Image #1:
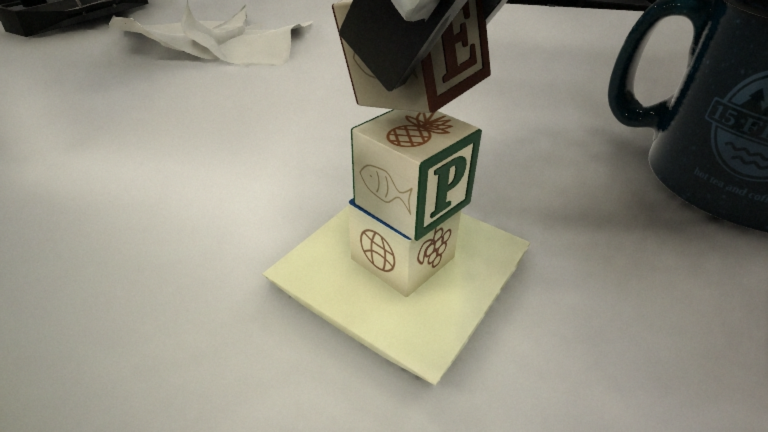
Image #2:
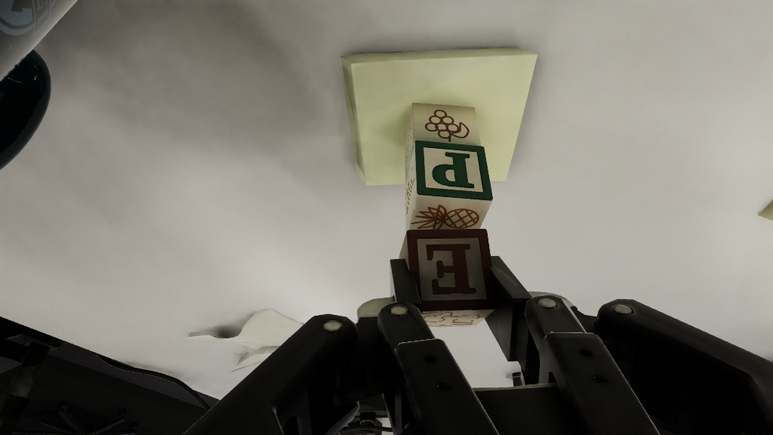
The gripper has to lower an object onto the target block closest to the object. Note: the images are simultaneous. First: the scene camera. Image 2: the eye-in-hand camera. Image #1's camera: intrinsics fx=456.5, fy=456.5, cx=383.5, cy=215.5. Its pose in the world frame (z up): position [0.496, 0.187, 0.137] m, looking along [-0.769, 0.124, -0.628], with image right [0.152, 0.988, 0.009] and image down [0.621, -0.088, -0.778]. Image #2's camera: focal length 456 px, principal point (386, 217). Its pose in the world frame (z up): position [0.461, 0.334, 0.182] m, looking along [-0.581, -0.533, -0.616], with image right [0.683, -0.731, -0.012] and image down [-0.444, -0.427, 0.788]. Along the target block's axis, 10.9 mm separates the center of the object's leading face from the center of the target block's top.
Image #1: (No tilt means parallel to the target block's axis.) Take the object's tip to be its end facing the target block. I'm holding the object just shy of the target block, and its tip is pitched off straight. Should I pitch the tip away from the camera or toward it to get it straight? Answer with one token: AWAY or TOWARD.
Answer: AWAY

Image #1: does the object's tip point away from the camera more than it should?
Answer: no
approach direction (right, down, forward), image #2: [0.01, -0.79, 0.62]
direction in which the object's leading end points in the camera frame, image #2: [-0.04, -0.91, 0.41]
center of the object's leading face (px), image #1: (423, 91)

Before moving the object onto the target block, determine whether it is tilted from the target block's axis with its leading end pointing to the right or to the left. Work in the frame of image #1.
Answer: right

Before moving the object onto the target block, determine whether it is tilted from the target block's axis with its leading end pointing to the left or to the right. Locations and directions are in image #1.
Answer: right
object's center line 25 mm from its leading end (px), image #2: (446, 307)

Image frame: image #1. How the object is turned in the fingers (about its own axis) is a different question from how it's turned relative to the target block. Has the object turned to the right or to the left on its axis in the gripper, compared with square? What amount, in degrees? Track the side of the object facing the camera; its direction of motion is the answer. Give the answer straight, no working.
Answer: left, 2°
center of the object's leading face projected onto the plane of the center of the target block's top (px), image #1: (421, 123)

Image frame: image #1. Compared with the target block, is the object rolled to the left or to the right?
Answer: right

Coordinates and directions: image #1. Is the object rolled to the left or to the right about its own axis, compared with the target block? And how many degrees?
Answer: right, 2°
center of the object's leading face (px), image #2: (439, 243)
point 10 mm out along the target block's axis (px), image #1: (418, 98)
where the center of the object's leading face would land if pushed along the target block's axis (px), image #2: (438, 221)

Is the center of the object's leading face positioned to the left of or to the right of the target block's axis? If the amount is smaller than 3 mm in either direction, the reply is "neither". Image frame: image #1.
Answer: neither
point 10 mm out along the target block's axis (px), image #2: (449, 240)
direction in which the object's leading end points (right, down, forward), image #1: [0.22, 0.82, 0.53]
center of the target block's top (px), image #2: (447, 220)
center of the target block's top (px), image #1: (416, 128)

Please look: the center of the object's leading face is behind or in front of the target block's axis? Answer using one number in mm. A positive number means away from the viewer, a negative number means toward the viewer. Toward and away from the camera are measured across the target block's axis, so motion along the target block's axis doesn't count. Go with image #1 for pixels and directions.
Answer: 3.4

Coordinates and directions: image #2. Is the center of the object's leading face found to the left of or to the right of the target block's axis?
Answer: left

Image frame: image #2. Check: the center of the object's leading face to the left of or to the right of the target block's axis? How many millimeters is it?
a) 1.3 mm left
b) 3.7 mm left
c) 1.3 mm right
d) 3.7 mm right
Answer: b
